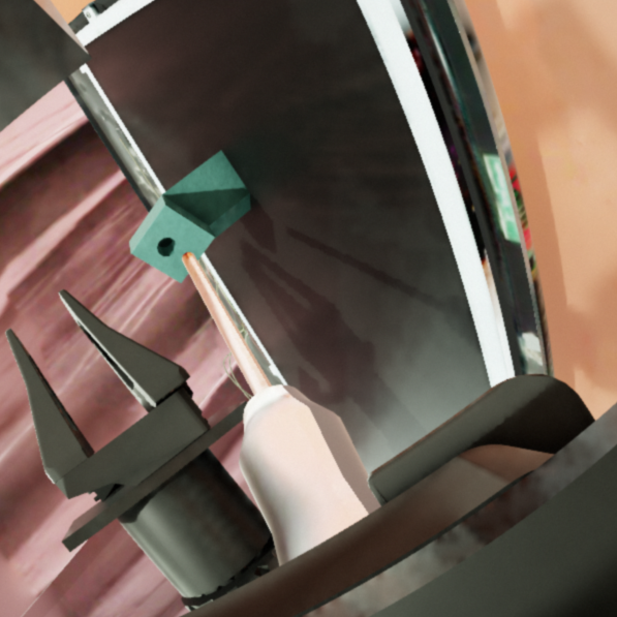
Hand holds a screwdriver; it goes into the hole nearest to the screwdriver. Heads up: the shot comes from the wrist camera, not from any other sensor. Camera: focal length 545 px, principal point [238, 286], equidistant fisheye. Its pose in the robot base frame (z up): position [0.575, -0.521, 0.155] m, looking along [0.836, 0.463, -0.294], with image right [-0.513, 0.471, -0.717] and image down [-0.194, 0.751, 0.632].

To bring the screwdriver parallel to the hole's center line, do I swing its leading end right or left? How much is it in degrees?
right, 2 degrees
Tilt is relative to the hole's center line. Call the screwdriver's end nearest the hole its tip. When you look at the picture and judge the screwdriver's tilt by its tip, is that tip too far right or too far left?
The tip is too far left.
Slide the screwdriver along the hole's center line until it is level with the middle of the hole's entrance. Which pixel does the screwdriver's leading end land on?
[181, 242]
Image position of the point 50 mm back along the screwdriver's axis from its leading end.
[216, 315]
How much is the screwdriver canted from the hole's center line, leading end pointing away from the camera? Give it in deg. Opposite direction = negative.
-6
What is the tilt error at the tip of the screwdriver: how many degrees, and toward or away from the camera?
6° toward the camera
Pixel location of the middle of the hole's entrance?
[166, 247]
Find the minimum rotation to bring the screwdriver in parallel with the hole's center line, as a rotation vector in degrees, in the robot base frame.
[2, 0, 6]
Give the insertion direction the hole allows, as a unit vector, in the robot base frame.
[0.94, 0.00, -0.34]
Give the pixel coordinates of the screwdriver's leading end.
[188, 257]
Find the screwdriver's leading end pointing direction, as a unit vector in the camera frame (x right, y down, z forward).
[-0.29, -0.47, 0.83]
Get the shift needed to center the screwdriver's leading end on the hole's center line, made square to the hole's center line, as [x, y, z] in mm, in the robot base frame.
[2.5, -1.9, 6.8]
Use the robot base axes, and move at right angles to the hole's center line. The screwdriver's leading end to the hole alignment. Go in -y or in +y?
-y
